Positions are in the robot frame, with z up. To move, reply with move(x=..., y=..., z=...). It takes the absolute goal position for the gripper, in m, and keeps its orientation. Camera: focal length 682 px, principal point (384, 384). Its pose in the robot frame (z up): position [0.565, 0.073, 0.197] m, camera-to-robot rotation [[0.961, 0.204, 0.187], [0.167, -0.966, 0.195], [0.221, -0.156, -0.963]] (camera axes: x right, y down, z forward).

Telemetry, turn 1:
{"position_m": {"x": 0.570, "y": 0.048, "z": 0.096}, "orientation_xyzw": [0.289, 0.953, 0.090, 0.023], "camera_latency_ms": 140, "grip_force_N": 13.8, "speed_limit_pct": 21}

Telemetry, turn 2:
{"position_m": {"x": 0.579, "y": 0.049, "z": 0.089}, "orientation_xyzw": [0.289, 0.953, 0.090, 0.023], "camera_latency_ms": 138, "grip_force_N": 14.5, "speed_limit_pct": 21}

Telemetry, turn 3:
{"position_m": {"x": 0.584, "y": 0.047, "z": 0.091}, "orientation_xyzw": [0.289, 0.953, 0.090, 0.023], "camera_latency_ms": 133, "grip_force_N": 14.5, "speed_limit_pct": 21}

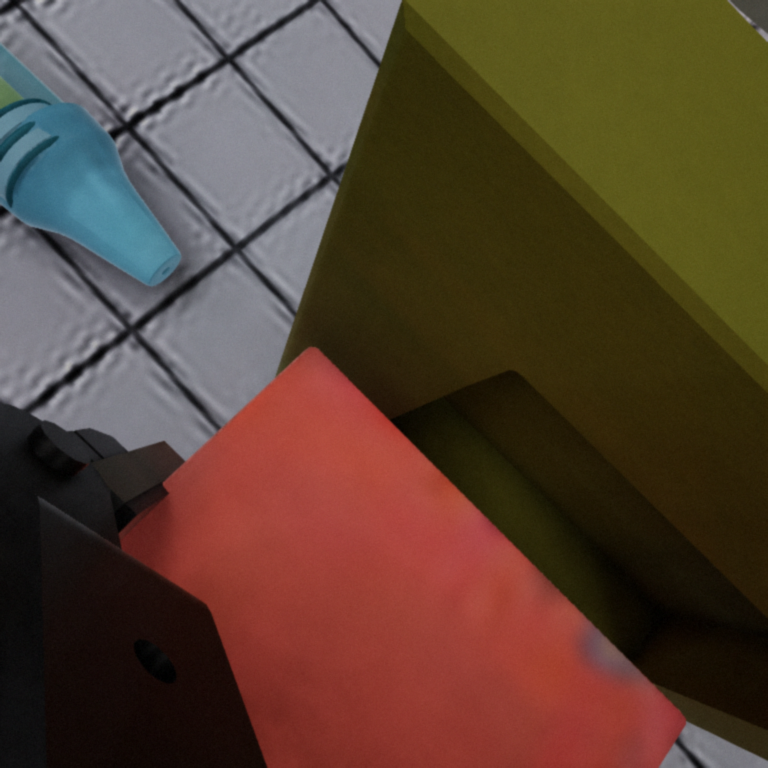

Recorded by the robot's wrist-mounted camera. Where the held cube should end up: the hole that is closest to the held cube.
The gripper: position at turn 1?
{"x": 0.570, "y": 0.048, "z": 0.096}
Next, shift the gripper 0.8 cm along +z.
move(x=0.584, y=0.047, z=0.099)
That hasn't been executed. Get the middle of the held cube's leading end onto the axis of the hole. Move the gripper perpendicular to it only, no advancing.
move(x=0.600, y=0.037, z=0.106)
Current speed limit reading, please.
21%
